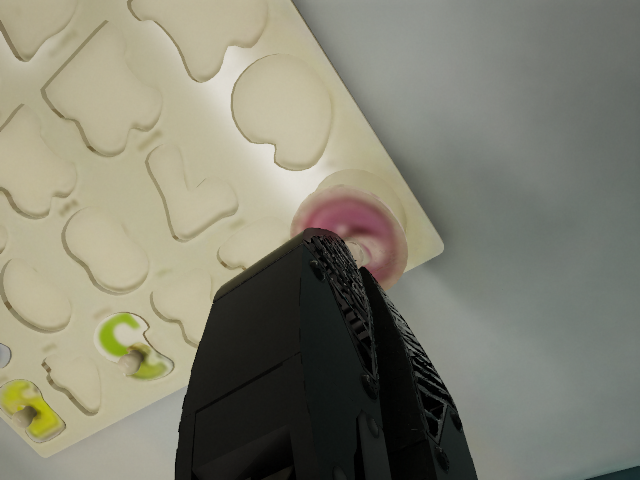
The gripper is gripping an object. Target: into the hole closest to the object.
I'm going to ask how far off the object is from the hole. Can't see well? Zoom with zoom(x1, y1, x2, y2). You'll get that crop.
zoom(250, 110, 510, 370)
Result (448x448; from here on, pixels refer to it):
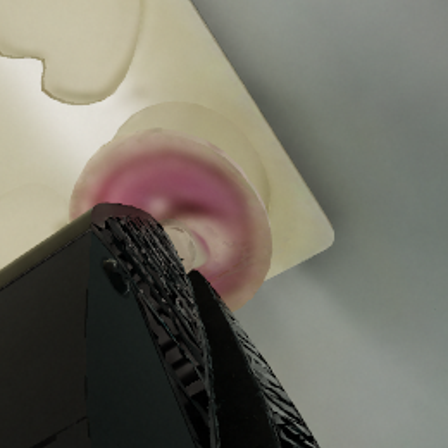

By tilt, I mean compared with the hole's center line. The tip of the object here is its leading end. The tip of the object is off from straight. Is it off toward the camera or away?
toward

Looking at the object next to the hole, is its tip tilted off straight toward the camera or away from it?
Its tip is tilted off toward the camera.

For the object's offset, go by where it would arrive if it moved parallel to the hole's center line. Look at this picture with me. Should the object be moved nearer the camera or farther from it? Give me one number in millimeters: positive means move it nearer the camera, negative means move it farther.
-4 mm

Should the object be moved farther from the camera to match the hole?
Yes

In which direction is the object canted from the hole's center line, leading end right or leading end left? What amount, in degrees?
2° left
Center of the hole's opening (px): (186, 188)
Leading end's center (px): (173, 226)
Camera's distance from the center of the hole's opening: 19.2 cm
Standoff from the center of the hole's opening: 35 mm
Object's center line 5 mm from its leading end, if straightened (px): (170, 235)
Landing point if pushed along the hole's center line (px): (187, 174)
